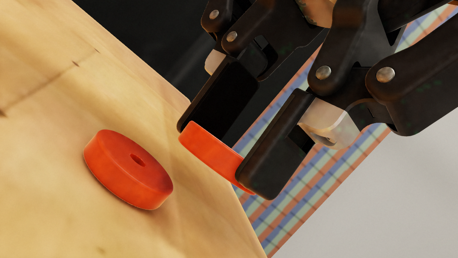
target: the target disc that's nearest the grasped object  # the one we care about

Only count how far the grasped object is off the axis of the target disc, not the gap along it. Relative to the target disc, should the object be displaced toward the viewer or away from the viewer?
Away from the viewer
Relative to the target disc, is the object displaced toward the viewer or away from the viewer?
Toward the viewer
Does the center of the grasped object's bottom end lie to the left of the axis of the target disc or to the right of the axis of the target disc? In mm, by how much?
Right, 24.4 mm
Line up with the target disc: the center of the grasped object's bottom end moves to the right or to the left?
Left
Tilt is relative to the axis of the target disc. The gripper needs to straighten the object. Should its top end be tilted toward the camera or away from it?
toward
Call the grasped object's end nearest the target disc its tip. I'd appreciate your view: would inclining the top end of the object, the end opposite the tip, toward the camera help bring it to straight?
Yes
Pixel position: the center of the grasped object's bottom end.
(215, 167)
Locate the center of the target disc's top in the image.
(138, 159)
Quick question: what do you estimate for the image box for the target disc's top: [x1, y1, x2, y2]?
[98, 128, 174, 193]
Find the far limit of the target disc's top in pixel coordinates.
(149, 152)
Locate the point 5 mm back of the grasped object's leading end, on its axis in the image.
(223, 156)
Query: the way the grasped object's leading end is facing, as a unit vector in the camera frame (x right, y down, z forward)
[-0.59, 0.81, -0.03]
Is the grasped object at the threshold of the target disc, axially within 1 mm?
No
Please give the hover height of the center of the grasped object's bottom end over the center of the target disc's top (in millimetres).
18.7 mm
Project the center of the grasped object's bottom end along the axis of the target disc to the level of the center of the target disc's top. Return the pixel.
(183, 202)
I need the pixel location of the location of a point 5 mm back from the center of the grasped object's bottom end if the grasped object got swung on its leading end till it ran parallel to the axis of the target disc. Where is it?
(224, 157)
